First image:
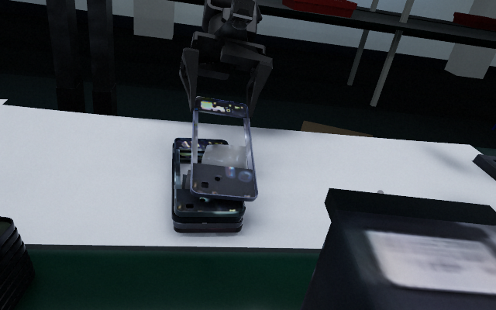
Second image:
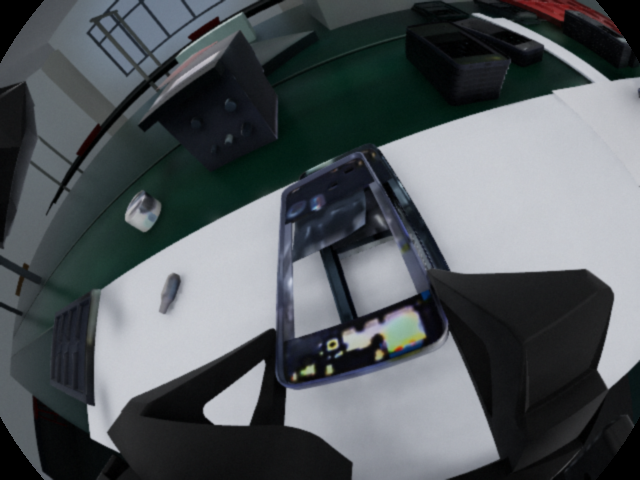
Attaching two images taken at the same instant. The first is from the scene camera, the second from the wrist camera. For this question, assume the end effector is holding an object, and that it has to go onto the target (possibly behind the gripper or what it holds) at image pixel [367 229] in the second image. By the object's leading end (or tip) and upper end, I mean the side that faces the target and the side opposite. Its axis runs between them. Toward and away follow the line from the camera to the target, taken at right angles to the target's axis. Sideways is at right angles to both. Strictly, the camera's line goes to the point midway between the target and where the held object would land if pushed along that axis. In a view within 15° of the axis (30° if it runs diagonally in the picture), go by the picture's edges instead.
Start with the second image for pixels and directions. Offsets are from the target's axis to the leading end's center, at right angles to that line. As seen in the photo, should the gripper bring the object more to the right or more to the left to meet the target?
It should bring it more to the right.
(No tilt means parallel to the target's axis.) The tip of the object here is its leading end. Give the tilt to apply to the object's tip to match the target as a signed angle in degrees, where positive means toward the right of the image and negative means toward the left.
-2°
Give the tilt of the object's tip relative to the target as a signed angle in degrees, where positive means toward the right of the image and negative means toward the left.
+2°
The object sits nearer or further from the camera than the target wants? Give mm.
Nearer, 12.7 mm.
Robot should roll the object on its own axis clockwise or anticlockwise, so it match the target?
anticlockwise
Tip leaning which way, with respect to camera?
Toward the camera.
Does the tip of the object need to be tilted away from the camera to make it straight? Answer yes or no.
yes
